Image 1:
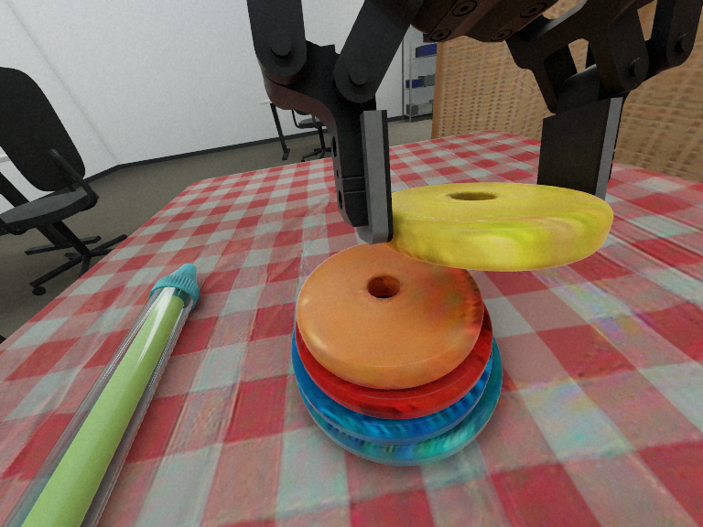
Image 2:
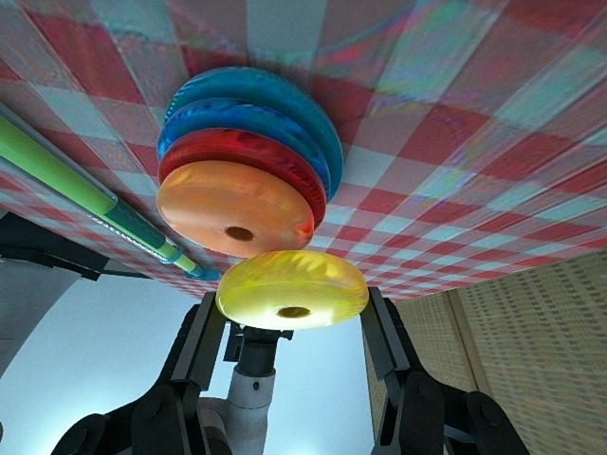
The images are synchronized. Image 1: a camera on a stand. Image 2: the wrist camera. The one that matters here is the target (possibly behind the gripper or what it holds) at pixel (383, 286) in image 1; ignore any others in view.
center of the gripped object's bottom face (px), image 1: [468, 231]
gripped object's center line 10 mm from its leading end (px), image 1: [472, 207]
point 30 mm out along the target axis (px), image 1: [379, 232]
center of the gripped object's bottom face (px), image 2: [293, 286]
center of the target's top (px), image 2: [240, 234]
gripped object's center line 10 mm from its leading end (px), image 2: [293, 304]
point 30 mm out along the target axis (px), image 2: [225, 285]
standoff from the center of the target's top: 25.5 mm
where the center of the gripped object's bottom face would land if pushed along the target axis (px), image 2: [297, 245]
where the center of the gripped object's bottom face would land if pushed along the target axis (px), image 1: [460, 278]
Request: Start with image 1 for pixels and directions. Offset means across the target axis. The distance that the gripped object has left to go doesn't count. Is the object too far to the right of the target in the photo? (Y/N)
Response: Y
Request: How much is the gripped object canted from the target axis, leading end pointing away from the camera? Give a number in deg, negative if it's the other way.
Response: -13
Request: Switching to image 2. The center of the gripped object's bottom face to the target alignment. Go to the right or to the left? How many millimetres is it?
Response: 35.9 mm left
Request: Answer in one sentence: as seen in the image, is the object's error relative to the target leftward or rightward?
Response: Its error is rightward.
